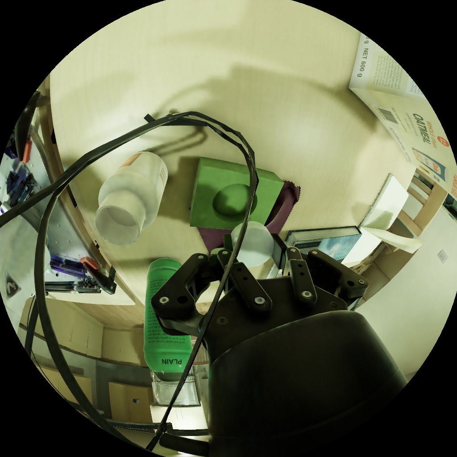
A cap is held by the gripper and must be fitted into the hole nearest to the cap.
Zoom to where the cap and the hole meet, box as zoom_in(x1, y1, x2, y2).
zoom_in(170, 150, 300, 280)
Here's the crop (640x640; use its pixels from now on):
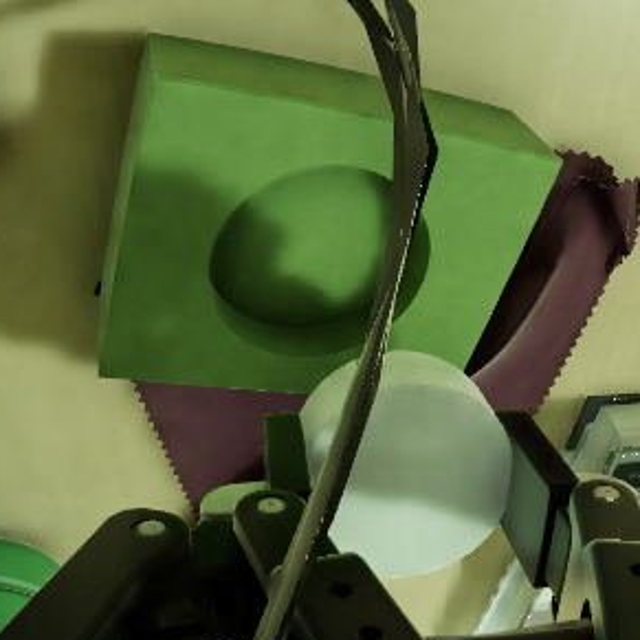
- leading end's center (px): [393, 446]
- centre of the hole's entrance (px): [321, 268]
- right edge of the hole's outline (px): [427, 225]
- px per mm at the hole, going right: 4.8
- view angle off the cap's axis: 27.8°
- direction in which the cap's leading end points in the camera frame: [-0.04, -0.37, 0.93]
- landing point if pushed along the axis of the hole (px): [364, 374]
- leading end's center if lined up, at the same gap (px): [350, 338]

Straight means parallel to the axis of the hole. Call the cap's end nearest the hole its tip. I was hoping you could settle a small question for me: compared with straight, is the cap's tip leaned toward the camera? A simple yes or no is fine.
No

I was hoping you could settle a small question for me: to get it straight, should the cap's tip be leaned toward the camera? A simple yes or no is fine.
Yes

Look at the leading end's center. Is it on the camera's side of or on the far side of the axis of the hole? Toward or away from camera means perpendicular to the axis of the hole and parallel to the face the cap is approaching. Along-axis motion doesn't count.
far side

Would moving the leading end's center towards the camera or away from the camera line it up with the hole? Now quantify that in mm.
towards, 34 mm
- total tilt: 21.8°
